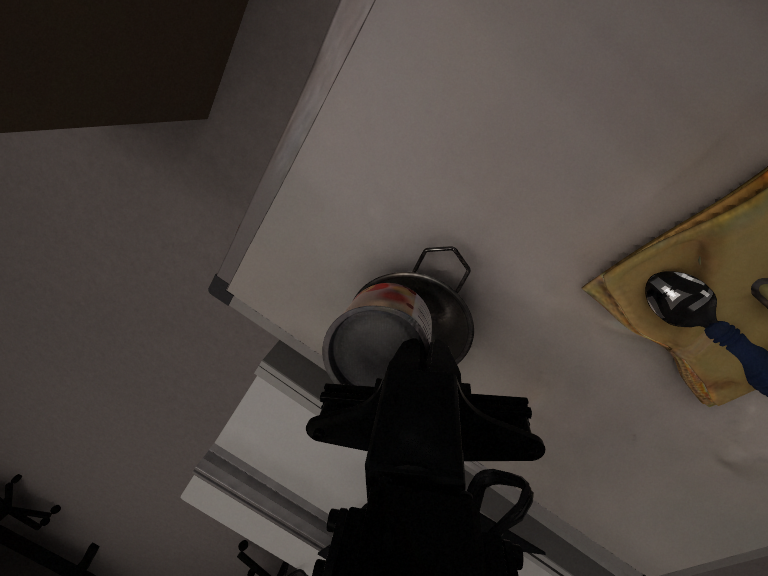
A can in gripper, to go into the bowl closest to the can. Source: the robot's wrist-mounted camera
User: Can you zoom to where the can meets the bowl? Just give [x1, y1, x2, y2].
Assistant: [240, 130, 550, 440]
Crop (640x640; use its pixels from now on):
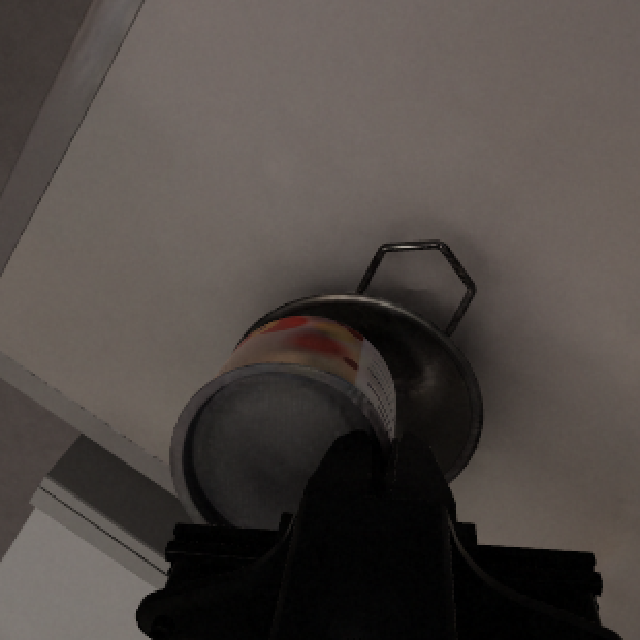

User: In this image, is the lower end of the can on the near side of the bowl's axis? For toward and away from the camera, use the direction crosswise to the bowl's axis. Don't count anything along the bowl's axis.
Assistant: yes

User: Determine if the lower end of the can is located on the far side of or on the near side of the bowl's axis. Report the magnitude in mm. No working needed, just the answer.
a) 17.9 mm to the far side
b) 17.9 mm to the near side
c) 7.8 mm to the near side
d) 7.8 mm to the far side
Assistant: c

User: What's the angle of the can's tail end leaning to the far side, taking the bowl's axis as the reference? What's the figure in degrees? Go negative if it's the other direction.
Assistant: -12

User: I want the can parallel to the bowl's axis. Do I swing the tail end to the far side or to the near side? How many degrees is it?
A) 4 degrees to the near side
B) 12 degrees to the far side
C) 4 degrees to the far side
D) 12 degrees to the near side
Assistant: B

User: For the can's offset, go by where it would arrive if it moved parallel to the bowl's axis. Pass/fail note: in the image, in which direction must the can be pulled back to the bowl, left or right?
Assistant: Right

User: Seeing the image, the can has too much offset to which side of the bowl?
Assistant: The left

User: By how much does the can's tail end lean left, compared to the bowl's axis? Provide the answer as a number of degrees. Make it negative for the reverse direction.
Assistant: 0
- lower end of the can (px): (307, 399)
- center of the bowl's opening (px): (348, 412)
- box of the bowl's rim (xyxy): [234, 306, 471, 504]
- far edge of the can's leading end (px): (286, 473)
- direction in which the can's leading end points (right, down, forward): [0.15, -0.28, 0.95]
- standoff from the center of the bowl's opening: 10.0 mm
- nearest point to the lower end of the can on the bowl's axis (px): (344, 428)
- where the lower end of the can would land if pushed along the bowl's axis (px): (313, 384)
